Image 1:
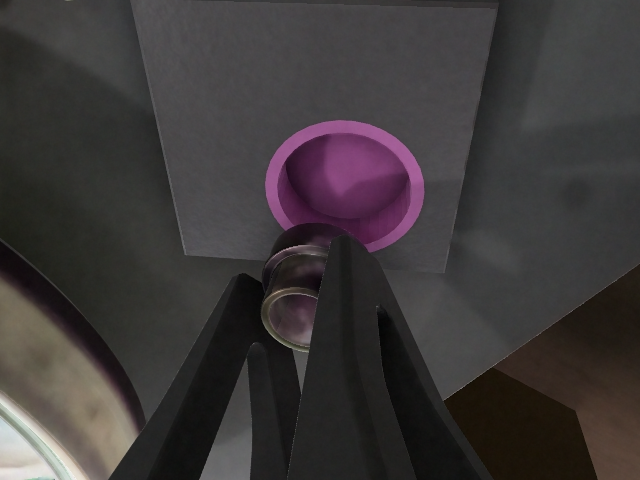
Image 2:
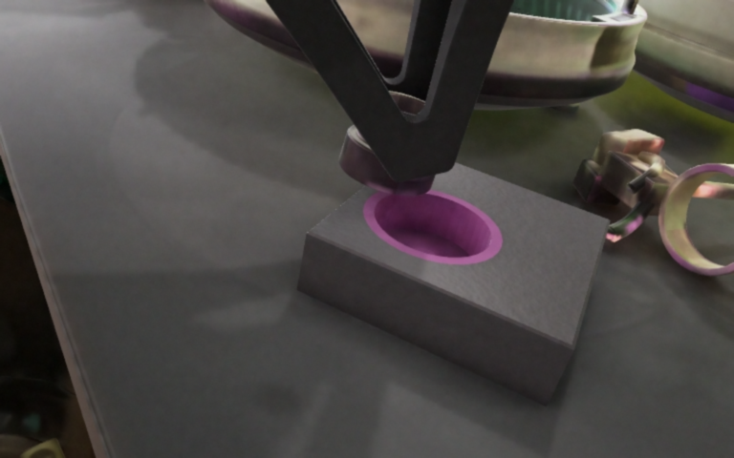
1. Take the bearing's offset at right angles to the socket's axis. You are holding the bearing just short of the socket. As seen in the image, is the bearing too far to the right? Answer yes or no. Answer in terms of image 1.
No
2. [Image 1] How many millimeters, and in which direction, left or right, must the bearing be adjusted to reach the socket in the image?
2 mm, right
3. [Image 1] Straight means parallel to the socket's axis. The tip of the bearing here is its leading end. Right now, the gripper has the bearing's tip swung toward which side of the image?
Right
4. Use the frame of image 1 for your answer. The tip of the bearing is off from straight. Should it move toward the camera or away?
toward
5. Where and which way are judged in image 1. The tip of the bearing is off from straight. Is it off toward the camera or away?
away
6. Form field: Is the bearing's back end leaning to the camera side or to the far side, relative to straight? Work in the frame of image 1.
The back end leans 2.1° to the camera side.
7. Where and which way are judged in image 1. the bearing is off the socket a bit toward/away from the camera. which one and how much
away, 17 mm
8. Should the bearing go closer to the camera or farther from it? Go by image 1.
Closer
